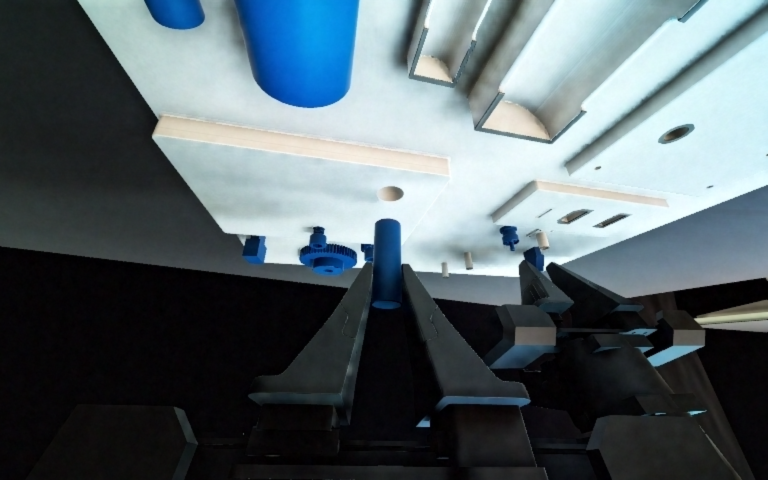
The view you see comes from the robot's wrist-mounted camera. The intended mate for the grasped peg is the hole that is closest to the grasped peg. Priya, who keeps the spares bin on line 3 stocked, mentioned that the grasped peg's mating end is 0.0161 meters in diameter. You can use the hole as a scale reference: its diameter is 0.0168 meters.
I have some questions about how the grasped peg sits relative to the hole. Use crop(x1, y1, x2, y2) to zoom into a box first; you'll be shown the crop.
crop(290, 160, 490, 360)
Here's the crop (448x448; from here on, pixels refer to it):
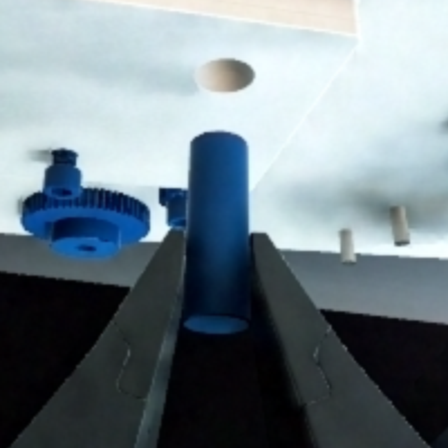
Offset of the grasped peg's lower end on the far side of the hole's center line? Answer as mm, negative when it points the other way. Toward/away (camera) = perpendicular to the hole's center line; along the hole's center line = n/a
4.2
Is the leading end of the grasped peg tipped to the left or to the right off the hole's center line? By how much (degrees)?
2 deg right
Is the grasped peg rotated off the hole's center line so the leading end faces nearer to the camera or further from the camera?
Further
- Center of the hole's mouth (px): (224, 77)
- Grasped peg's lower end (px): (218, 145)
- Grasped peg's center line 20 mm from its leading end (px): (217, 211)
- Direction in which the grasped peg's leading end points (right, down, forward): [0.02, -0.87, 0.49]
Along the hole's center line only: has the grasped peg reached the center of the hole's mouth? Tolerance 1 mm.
No
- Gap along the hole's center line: 19.5 mm
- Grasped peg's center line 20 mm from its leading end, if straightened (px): (220, 214)
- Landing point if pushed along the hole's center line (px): (217, 85)
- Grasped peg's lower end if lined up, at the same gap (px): (226, 138)
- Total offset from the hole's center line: 4.7 mm
